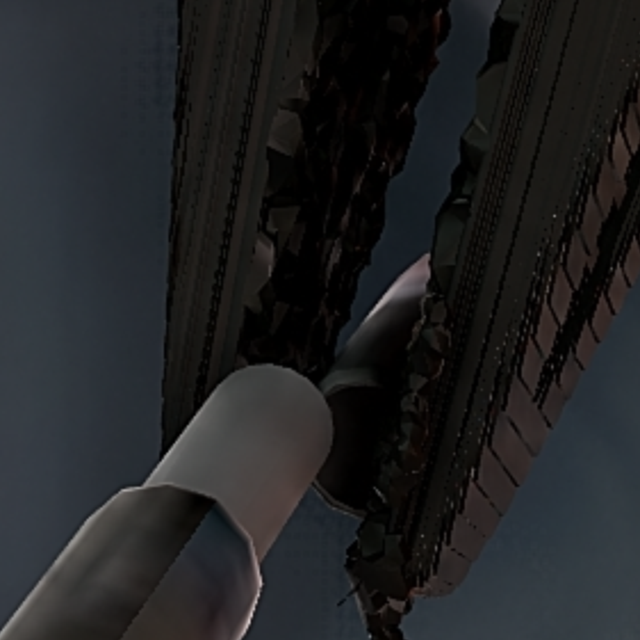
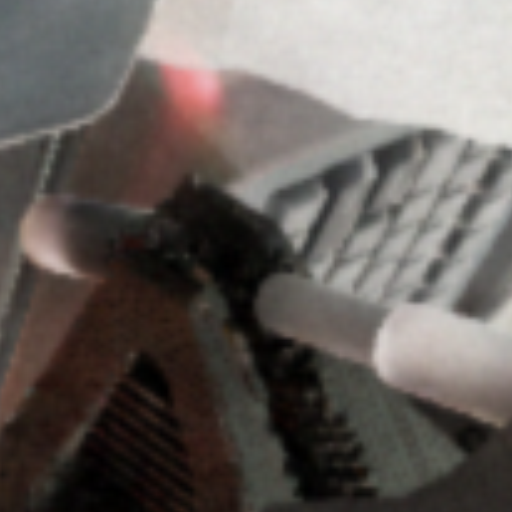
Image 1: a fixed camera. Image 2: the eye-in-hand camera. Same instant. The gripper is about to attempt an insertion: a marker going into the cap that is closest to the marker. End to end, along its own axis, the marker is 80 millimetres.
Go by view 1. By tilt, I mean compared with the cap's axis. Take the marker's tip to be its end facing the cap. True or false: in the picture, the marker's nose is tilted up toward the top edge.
False
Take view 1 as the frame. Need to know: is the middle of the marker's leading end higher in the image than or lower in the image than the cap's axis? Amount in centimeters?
0.8 cm higher
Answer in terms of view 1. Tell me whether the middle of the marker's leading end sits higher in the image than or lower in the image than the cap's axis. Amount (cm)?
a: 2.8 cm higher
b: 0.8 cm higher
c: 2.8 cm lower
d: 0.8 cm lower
b
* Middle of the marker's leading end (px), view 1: (269, 426)
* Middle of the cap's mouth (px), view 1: (369, 449)
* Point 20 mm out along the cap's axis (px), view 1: (283, 567)
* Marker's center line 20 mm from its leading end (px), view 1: (189, 542)
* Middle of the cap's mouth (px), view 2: (156, 252)
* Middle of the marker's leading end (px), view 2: (278, 300)
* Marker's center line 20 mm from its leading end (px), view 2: (380, 335)
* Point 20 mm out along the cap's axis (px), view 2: (250, 272)
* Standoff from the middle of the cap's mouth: 1.8 cm
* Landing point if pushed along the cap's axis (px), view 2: (195, 282)
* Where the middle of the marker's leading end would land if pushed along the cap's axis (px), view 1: (347, 329)
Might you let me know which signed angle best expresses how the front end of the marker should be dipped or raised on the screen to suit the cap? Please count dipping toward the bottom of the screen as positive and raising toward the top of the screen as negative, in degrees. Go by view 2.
+4°
